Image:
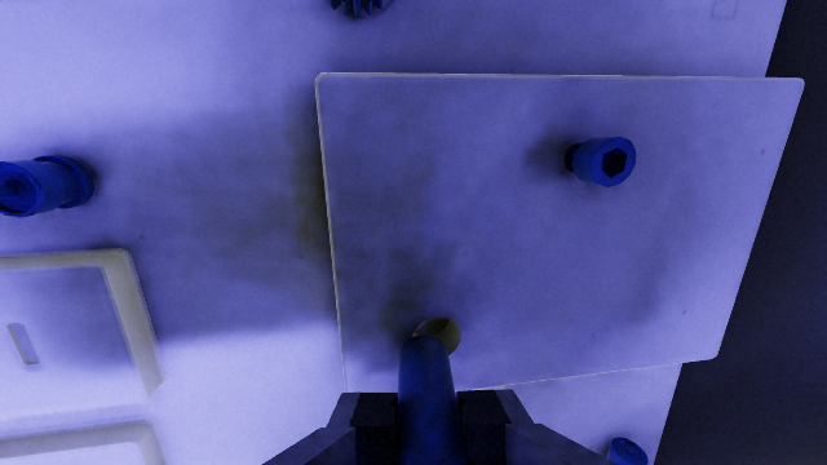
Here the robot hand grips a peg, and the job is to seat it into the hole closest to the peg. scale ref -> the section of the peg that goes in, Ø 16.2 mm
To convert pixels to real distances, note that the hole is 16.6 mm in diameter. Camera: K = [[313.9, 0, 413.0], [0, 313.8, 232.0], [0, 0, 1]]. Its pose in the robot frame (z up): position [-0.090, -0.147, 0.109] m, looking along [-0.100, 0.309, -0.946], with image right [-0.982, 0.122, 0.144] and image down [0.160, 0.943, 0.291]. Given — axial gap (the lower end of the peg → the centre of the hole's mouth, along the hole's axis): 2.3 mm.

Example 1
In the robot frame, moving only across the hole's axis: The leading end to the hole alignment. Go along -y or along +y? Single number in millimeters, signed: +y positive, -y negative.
-3

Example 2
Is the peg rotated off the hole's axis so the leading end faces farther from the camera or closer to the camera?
farther

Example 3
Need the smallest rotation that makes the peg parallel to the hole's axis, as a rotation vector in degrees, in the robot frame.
[-1, -8, 0]

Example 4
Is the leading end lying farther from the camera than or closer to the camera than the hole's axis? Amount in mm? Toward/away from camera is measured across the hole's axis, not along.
farther, 3 mm

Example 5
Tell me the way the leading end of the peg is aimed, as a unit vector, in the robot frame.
[-0.14, 0.03, -0.99]

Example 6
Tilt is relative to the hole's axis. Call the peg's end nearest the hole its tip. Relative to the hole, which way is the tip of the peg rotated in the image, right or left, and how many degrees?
Right, 8 degrees

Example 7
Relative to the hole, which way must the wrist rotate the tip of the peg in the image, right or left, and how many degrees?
Left, 8 degrees
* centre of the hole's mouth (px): (436, 339)
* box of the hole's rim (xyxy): [412, 317, 460, 359]
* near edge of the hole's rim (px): (430, 318)
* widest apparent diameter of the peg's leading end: 48 px
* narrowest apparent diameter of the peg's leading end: 41 px
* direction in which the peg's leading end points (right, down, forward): [0.00, -0.29, 0.96]
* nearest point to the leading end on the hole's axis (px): (438, 343)
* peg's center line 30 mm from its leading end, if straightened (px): (445, 435)
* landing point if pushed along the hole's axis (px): (422, 350)
